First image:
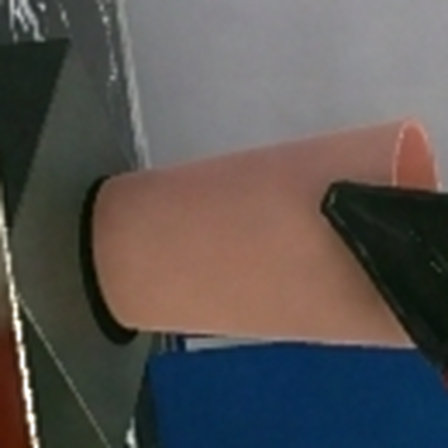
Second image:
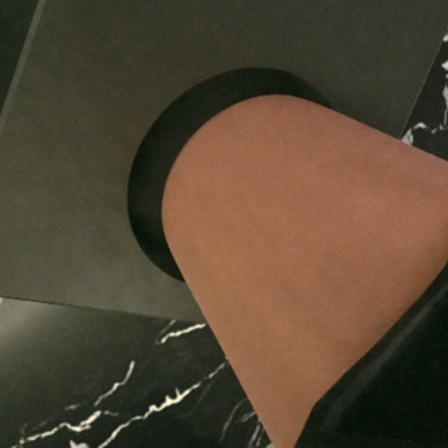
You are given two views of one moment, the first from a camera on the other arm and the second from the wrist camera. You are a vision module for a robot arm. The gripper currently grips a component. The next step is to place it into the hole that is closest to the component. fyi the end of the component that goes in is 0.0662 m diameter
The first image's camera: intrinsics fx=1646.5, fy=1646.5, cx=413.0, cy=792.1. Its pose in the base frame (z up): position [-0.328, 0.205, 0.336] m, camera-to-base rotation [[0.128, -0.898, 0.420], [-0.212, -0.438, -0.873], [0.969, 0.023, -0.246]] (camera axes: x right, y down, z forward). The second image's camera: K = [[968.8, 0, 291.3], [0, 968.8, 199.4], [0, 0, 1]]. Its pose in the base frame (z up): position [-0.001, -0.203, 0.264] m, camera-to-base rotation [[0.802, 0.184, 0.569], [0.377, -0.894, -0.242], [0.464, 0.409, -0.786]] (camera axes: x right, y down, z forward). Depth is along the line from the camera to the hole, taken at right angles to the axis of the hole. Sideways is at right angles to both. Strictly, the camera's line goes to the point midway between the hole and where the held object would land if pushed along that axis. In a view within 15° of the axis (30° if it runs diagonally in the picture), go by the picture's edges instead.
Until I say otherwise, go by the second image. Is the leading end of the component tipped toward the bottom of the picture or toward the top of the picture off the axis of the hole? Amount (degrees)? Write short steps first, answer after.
Leading end at [259, 193]
50 mm back along its center line: [348, 277]
If it were straight, that would be at [349, 276]
The difference has a component of 1.4 px toward the bottom of the picture
At about 4.08 px/mm, that's 1.4 / 4.08 = 0.3 mm
Its tail end leans asin(0.3 / 50) = 0° that way
Answer: 0 deg
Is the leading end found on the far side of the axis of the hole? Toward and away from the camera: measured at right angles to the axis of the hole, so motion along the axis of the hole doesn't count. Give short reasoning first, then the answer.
The second image: leading end at [259, 193], hole at [241, 181]
The first image: leading end at [121, 253], hole at [114, 262]
Let g be the gap along the axis, d the offset away from the second image's camera, and s the offset downward in the second image
s ≈ -1.1 mm
In the second image it looks 6.0 mm out along the axis: 0.58 g + 0.82 d = 6.0
In the first image it looks 3.1 mm out along the axis: 0.92 g + 0.38 d + 0.14 s = 3.1
Solving: g = 0.7 mm, d = 6.8 mm
Answer: yes
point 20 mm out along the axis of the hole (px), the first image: [159, 259]
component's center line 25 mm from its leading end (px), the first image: [177, 250]
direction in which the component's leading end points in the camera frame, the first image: [-0.97, -0.03, 0.24]
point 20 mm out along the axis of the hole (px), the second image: [273, 211]
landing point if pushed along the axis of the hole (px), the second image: [258, 192]
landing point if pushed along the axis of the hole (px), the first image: [119, 253]
